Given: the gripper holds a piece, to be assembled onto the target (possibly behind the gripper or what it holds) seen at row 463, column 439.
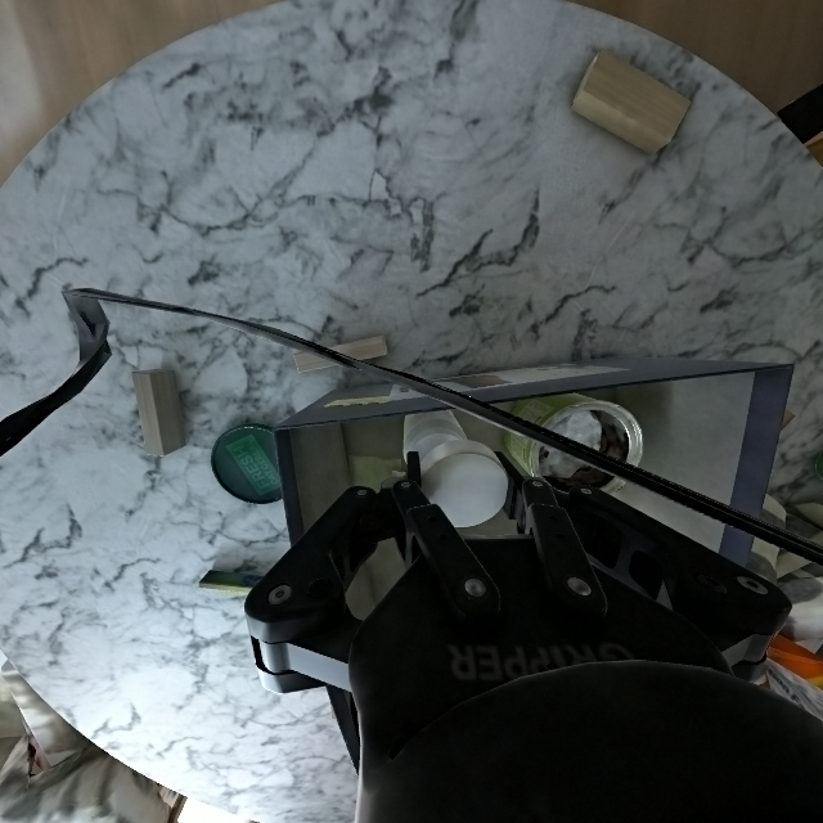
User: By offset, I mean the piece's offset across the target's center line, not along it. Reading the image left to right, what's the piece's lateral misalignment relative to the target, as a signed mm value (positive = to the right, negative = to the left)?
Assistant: +8.5 mm
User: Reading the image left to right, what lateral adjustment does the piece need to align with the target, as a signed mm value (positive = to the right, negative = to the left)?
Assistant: -8.5 mm
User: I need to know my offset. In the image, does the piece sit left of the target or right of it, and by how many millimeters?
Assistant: Right of it, 8.5 mm
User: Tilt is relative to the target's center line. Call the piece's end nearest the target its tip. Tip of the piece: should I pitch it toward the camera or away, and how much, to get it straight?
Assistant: Away, 6°
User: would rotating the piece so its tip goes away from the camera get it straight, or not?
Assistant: yes
